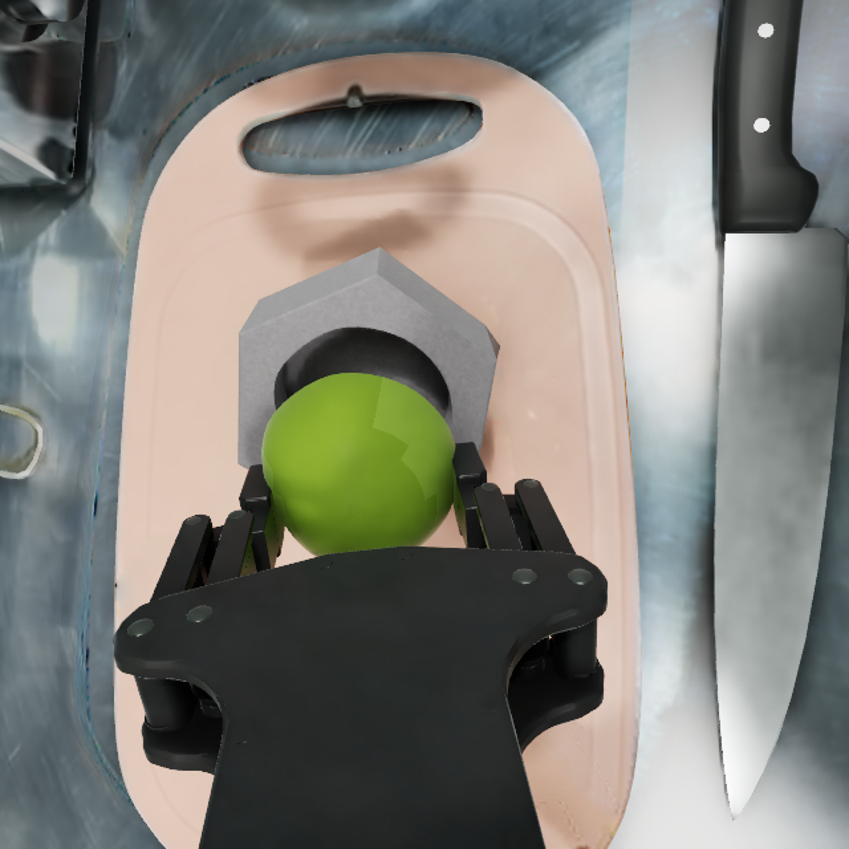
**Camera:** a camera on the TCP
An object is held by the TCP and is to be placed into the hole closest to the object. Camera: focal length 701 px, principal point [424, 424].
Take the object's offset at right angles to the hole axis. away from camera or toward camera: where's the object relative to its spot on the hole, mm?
away from camera, 3.7 mm
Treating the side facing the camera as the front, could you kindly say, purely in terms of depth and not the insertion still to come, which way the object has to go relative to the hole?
Toward the front
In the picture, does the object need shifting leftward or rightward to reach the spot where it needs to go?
It needs shifting leftward.
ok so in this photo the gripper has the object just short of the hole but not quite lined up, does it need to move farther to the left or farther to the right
farther to the left
